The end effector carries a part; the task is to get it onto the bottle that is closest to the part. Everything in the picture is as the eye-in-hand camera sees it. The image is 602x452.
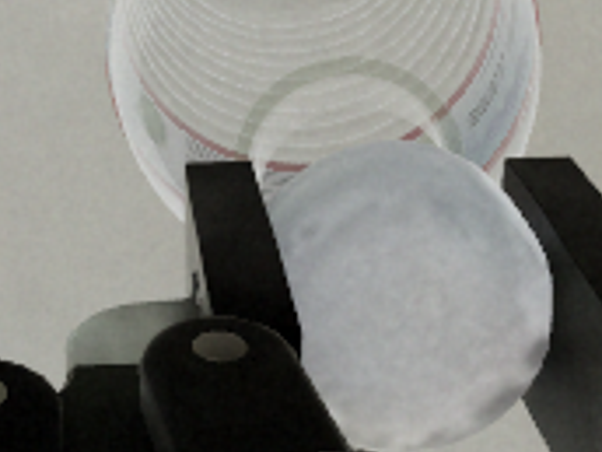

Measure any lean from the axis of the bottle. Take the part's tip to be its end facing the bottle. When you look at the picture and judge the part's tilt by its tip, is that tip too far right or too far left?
The tip is too far left.
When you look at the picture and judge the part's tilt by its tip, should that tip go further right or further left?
The tip should go further right.
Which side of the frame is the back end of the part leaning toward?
Right
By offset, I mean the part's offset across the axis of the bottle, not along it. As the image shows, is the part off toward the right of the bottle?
Yes
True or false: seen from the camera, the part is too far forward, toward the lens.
True
